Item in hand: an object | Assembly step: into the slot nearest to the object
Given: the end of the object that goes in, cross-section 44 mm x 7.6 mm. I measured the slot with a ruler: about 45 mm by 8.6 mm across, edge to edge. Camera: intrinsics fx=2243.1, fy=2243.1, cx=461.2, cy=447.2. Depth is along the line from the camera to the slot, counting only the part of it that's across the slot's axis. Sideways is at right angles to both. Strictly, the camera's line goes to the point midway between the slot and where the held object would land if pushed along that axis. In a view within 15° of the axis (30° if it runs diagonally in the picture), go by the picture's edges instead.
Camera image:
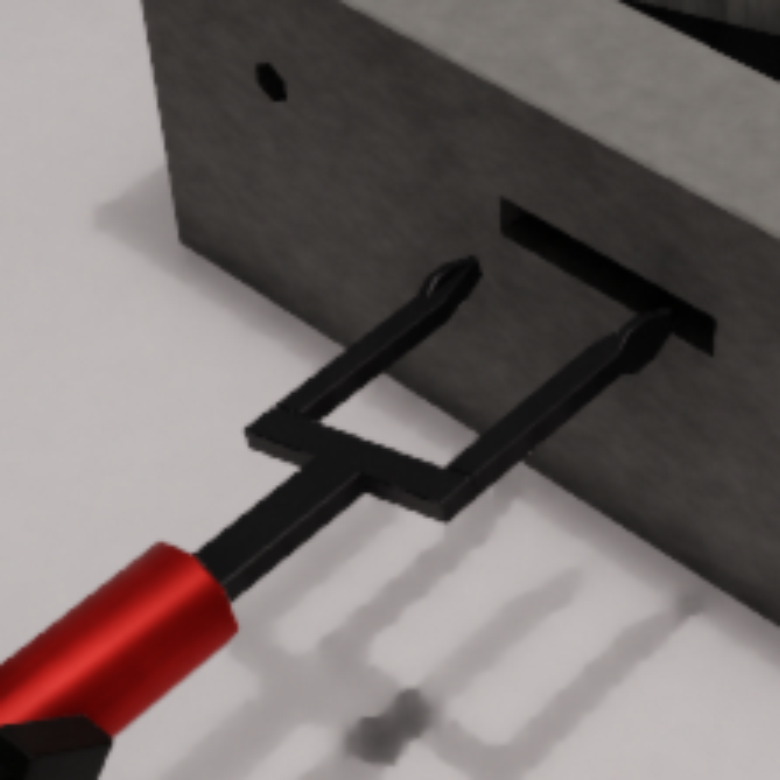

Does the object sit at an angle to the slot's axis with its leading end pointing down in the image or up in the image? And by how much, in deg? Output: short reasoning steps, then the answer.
Leading end at (569, 290)
50 mm back along its center line: (353, 464)
If it were straight, that would be at (352, 465)
The difference has a component of 0.5 px up in the image
At about 6.7 px/mm, that's 0.5 / 6.7 = 0.1 mm
Its tail end leans asin(0.1 / 50) = 0° that way
So: 0 degrees
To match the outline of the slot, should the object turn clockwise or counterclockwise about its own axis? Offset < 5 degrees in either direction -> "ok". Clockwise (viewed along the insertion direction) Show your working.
Across its leading end, its midline runs from (566, 279) to (572, 301)
Matched to the slot, that would run from (569, 280) to (569, 300)
So it's rolled about 18° counterclockwise
So: clockwise
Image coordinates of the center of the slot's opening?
(604, 274)
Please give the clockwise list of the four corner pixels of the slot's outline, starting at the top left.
(499, 195), (716, 319), (713, 357), (500, 233)
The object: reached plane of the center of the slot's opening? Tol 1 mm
no
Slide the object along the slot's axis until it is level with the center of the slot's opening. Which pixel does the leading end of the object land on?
(595, 269)
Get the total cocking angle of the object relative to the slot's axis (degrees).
1 degree
